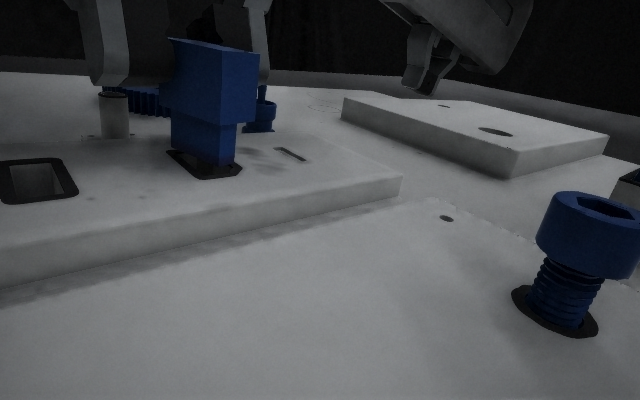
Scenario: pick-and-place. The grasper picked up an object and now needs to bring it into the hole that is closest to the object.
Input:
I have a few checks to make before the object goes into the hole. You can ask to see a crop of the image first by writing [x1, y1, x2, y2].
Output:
[110, 30, 300, 220]
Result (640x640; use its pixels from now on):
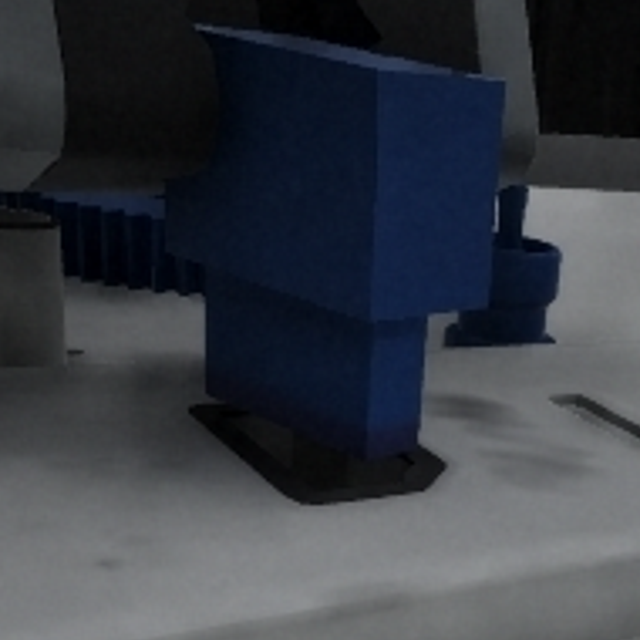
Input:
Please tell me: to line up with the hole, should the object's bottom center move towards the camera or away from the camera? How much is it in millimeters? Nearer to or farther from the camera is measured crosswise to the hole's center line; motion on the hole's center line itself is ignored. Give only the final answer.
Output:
1 mm away
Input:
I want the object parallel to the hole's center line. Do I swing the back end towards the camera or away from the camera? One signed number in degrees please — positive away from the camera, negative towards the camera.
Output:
0
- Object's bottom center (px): (322, 418)
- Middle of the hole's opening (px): (323, 443)
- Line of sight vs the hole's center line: 71 degrees
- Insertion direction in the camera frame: [-0.15, 0.90, 0.40]
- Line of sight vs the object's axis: 71 degrees
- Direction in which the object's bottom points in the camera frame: [-0.16, 0.90, 0.40]
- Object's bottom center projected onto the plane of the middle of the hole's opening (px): (321, 445)
